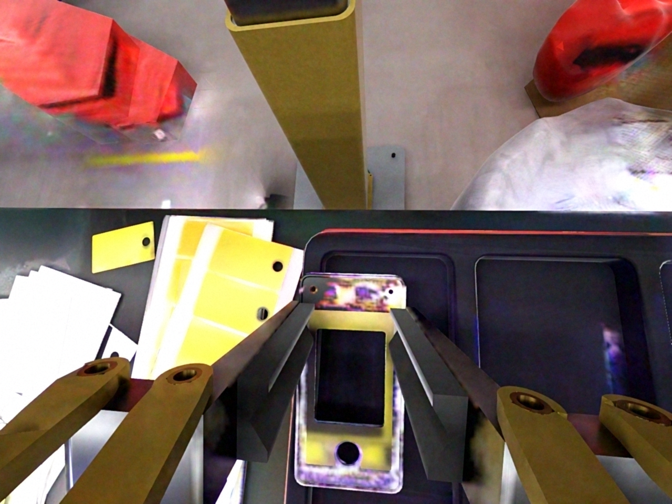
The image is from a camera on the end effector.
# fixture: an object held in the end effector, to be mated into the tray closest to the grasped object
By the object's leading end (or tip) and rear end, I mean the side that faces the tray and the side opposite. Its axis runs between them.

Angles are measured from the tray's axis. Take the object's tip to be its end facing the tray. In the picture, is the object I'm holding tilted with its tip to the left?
Yes

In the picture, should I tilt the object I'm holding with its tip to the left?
No

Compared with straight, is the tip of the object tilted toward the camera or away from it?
The tip is tilted 8.9° toward the camera.

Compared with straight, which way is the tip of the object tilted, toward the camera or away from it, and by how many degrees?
Toward the camera, 8.9°

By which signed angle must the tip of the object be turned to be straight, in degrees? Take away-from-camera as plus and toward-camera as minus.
+8.9°

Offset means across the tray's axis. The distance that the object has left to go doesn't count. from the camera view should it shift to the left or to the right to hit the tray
to the right

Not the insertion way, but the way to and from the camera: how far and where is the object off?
7.4 mm too close to the camera

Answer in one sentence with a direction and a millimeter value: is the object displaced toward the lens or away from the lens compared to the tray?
It is displaced 7.4 mm toward the lens.
